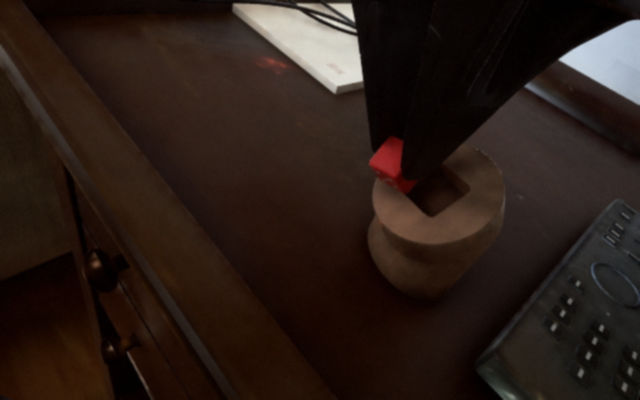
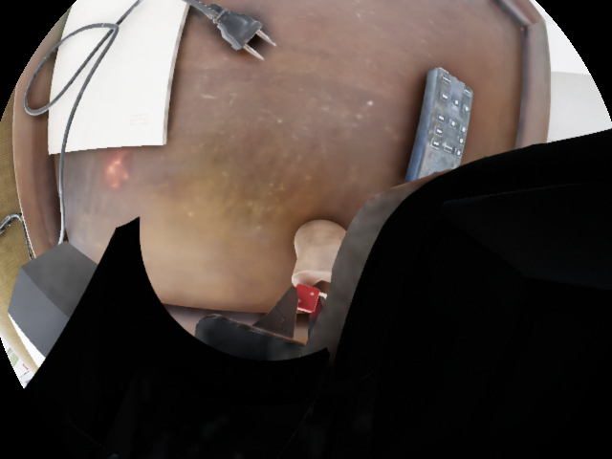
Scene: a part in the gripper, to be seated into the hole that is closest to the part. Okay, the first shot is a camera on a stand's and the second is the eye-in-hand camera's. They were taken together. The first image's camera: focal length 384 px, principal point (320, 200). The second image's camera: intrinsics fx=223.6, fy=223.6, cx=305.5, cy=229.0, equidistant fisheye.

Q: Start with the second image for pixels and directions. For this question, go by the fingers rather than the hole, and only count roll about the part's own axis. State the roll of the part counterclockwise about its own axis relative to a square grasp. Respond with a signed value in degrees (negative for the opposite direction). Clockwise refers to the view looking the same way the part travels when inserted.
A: 11
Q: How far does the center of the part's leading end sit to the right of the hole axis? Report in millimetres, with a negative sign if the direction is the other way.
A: -13
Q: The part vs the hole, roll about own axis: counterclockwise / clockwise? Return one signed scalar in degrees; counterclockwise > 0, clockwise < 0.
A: 12
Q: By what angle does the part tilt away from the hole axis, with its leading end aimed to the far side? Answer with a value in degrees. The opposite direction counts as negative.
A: -11
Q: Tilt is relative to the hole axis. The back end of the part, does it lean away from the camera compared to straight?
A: Yes
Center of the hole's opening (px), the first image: (434, 188)
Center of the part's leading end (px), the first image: (404, 174)
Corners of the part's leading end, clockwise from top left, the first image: (401, 153), (429, 167), (406, 196), (379, 180)
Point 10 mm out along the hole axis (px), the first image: (431, 171)
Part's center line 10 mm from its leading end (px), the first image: (395, 161)
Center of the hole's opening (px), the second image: (329, 289)
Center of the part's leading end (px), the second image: (307, 287)
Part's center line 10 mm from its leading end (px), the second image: (303, 303)
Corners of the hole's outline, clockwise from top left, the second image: (309, 288), (321, 279), (350, 289), (335, 297)
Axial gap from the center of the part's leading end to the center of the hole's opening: 2 mm
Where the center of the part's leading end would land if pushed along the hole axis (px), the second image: (308, 284)
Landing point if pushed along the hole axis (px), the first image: (404, 177)
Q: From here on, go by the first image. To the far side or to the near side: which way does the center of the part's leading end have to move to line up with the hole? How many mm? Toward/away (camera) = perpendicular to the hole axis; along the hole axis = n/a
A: Near side, 8 mm
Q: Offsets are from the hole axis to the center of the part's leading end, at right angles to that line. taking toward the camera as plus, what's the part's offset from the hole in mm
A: -8 mm
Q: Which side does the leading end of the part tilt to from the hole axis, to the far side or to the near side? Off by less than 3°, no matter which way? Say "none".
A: Far side
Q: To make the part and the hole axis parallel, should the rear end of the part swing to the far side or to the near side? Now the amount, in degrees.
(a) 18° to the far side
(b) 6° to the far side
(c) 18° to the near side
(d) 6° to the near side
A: b
